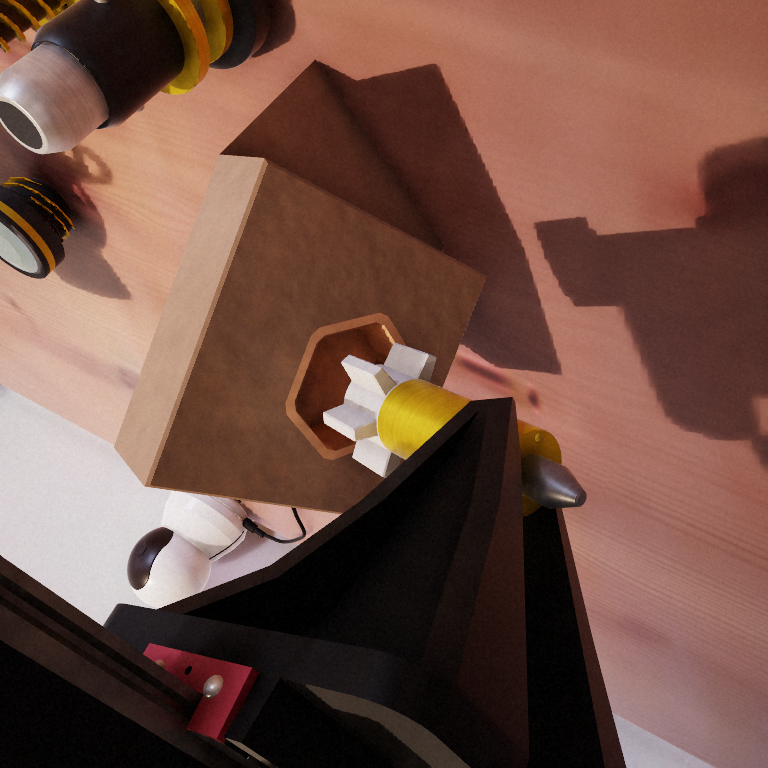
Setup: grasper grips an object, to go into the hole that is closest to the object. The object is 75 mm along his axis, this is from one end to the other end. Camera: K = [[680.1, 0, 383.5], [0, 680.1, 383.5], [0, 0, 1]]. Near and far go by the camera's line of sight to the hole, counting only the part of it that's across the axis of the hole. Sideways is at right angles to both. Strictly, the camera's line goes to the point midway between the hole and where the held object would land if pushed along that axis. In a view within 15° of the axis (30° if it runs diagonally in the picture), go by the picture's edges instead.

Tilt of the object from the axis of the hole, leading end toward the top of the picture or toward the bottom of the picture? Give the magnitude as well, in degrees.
down, 1°

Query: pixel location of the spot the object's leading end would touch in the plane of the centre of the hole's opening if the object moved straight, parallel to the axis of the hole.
(354,389)

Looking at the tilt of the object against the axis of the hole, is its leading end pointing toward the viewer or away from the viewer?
away

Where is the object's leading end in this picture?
(375,400)

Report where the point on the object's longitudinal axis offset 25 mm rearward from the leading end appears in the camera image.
(427,425)

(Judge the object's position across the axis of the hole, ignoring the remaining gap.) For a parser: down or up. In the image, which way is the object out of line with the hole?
down

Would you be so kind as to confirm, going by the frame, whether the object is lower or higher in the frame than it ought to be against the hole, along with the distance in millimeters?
Lower, 0.7 mm

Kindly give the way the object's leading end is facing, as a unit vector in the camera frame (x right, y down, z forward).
[-0.53, -0.23, 0.81]

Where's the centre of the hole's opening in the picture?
(355,387)

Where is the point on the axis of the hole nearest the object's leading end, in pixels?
(376,398)

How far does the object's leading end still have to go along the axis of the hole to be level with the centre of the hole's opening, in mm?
10.7 mm
